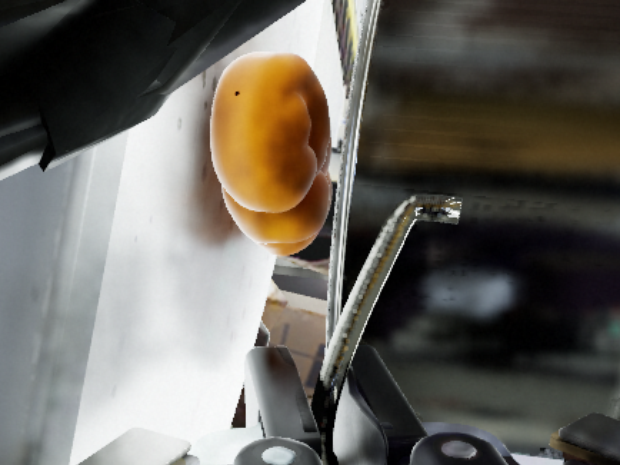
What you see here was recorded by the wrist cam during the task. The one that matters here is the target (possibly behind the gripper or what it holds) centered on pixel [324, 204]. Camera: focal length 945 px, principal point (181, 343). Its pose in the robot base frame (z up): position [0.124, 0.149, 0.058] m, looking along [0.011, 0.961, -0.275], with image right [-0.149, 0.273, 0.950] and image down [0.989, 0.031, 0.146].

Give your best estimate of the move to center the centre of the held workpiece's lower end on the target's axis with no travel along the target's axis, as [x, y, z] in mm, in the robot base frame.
[7.5, 5.6, 0.0]
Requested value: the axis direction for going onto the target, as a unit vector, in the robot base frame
[0.00, 0.00, -1.00]
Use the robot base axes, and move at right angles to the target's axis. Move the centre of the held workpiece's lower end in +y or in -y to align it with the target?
+y
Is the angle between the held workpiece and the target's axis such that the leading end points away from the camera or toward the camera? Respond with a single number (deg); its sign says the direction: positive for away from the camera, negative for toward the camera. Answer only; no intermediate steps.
1
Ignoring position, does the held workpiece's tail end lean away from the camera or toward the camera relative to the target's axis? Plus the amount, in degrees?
toward, 1°
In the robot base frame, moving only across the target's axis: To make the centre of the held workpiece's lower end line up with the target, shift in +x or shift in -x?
+x
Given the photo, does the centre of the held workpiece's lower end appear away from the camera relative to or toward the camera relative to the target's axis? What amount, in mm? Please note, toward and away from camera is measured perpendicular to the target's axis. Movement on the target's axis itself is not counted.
Unclear from this view: probably between 9 mm toward and 1 mm away. A closer look or another angle would help.
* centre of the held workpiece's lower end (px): (381, 175)
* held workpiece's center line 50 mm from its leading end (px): (607, 196)
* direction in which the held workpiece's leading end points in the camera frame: [-0.95, -0.14, 0.29]
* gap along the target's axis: 13 mm
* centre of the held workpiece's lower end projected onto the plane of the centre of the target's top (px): (326, 169)
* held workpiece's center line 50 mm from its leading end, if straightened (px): (607, 196)
